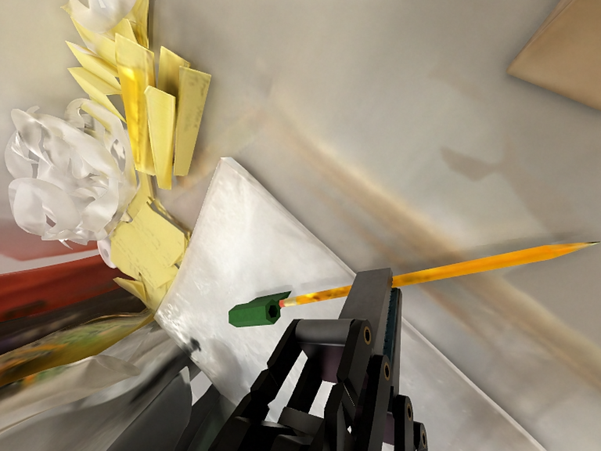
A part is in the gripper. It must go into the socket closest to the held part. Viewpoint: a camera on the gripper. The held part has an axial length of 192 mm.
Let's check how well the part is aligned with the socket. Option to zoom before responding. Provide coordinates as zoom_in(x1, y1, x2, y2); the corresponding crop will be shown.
zoom_in(220, 260, 320, 360)
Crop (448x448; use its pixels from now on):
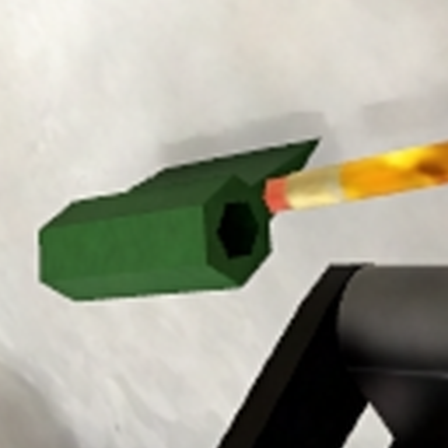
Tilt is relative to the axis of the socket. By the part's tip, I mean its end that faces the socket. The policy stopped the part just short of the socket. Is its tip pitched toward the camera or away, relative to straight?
Its tip is pitched toward the camera.
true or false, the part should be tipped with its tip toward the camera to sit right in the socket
false
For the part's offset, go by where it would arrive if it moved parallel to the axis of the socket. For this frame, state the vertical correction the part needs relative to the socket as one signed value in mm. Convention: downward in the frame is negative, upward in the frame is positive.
-5 mm
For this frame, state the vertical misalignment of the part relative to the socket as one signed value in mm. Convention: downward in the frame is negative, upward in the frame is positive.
+5 mm
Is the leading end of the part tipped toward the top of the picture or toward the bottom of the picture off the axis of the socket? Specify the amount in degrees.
2° down
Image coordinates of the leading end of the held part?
(270, 196)
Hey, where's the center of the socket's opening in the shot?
(238, 229)
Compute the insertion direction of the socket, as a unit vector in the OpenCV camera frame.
[-0.78, 0.31, 0.54]
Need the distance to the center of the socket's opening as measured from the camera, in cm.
21.0 cm
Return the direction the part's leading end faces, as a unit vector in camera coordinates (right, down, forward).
[-0.83, 0.32, 0.45]
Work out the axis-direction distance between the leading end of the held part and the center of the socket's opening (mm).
10
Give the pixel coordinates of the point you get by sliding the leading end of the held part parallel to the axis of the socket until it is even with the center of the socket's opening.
(235, 202)
